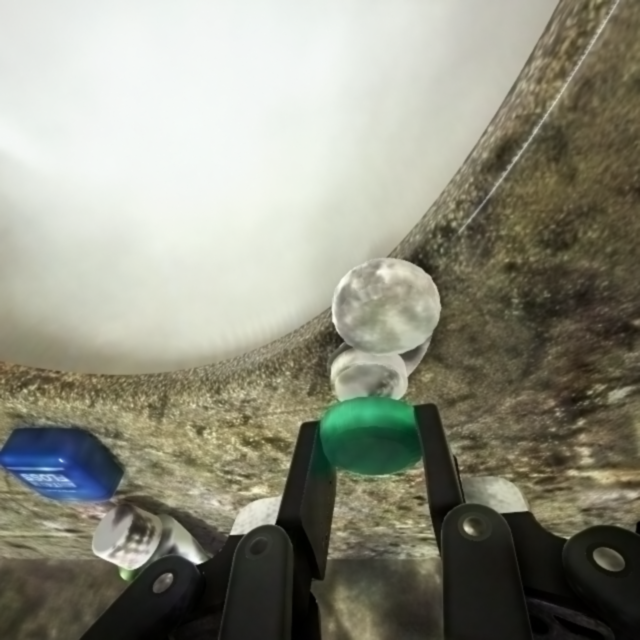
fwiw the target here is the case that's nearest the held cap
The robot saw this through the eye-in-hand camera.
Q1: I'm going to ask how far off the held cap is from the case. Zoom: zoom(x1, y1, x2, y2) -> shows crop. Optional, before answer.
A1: zoom(270, 280, 470, 480)
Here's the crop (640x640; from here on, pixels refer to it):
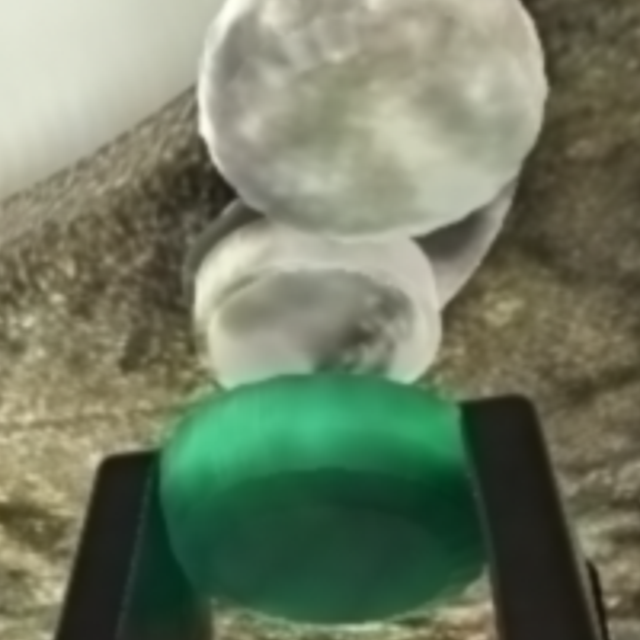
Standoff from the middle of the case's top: 18.0 mm
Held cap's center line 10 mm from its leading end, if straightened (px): (331, 566)
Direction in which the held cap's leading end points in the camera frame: [0.06, -0.67, 0.74]
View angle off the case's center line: 53 degrees

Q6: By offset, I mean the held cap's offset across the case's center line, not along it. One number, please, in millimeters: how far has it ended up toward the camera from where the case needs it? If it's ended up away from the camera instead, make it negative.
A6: +3.7 mm
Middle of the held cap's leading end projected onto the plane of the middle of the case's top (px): (314, 321)
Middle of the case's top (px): (316, 342)

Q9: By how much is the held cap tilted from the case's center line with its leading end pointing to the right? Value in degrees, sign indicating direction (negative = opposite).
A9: 1
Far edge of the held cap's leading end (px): (330, 552)
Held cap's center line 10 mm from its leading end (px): (329, 566)
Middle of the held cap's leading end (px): (324, 468)
